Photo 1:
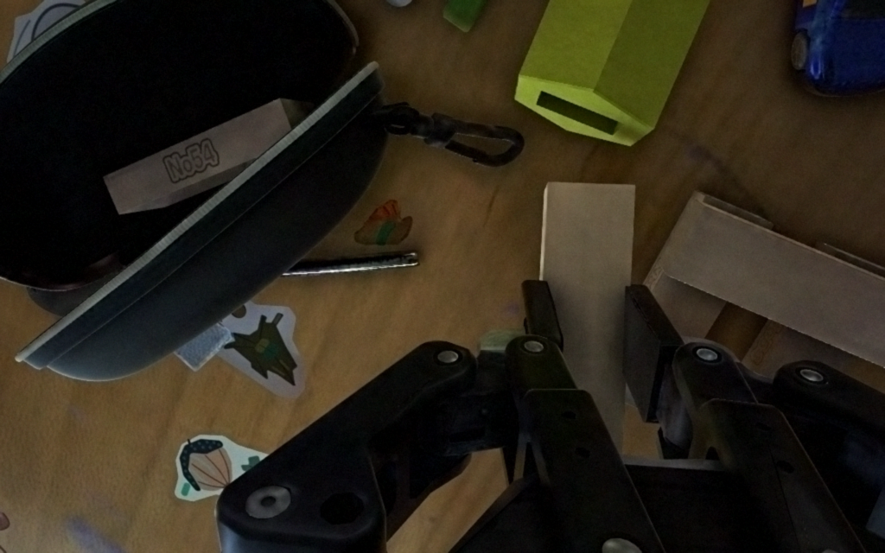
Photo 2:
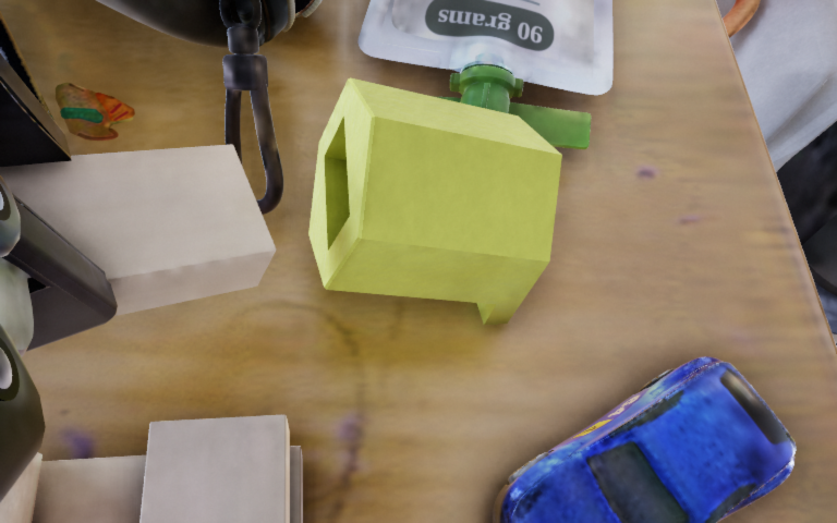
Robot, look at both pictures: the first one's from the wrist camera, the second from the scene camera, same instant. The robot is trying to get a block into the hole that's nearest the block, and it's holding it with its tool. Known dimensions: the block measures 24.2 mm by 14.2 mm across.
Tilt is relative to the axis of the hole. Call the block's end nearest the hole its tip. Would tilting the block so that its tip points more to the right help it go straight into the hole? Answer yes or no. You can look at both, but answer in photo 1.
yes

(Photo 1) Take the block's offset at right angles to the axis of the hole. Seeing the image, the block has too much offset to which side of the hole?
The right

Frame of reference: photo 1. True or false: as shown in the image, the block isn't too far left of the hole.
True

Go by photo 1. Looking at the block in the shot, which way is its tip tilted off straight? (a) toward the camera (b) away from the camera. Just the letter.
b
